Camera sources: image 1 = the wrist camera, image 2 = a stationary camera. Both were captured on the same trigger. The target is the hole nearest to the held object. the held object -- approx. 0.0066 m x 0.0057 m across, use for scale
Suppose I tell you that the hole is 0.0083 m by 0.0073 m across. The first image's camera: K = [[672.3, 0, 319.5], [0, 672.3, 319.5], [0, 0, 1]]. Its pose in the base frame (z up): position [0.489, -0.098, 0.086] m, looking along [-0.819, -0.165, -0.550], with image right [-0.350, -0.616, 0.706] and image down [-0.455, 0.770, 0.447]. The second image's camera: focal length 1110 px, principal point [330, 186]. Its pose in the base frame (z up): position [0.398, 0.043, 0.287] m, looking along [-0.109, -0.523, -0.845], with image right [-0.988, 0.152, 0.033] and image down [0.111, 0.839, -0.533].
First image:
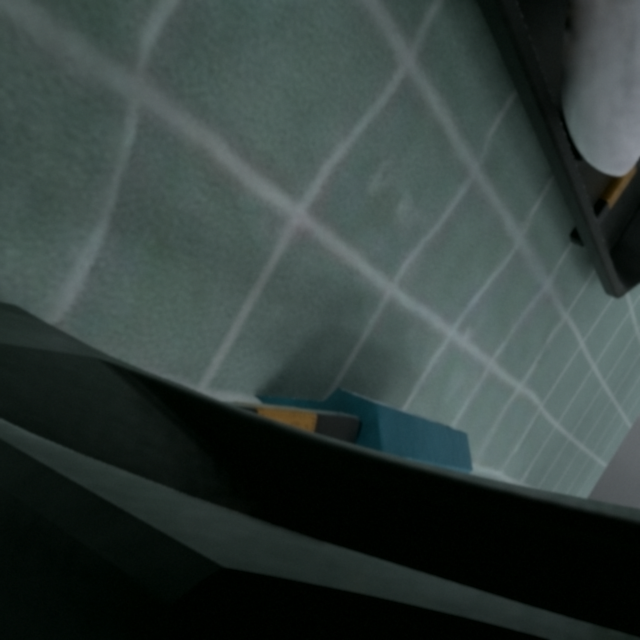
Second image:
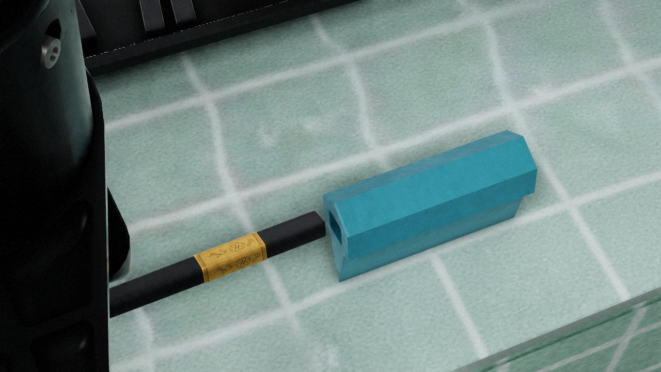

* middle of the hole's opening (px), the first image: [341, 434]
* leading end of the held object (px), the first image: [345, 430]
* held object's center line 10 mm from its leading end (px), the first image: [321, 429]
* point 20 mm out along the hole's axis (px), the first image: [289, 423]
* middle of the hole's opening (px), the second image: [335, 227]
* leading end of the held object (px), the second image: [321, 222]
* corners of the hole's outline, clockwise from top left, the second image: [328, 208], [340, 229], [341, 246], [330, 225]
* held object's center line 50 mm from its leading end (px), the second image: [148, 288]
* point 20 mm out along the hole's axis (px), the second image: [267, 252]
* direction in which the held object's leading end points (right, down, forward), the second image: [0.89, -0.33, 0.32]
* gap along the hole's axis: 3 mm
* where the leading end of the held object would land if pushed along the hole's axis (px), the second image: [332, 218]
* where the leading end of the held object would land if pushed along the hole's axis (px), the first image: [353, 432]
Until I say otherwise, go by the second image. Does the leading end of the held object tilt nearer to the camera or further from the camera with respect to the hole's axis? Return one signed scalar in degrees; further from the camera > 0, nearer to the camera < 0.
5
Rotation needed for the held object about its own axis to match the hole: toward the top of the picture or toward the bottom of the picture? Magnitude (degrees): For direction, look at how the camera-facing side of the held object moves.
down, 8°
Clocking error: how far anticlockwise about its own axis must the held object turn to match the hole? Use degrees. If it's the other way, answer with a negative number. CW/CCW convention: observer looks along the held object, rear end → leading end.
-8
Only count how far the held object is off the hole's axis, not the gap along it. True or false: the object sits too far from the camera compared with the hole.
False
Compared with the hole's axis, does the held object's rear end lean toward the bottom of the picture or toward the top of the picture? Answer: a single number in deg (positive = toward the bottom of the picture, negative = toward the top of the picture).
1
